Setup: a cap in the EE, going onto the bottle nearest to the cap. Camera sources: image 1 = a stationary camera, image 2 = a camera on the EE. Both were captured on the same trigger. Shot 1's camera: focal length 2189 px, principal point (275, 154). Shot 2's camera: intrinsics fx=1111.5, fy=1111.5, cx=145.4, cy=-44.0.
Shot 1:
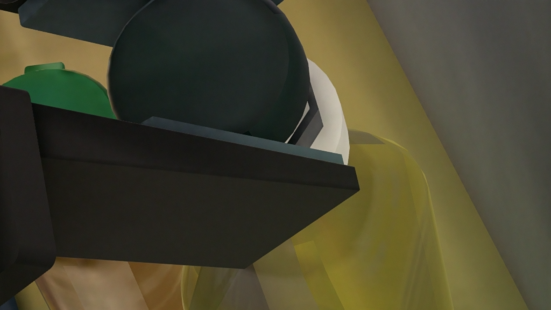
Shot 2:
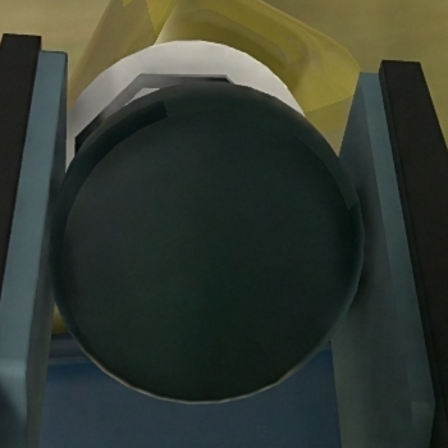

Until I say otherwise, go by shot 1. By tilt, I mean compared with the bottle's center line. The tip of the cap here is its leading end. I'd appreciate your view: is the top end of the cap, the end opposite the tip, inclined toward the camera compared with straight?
Yes
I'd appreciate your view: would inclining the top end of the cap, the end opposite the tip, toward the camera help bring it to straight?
No
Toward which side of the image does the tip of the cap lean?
Right
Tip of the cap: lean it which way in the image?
Left
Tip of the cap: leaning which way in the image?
Right
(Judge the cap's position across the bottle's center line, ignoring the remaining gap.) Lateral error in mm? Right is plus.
-3 mm
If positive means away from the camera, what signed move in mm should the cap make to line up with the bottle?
+3 mm
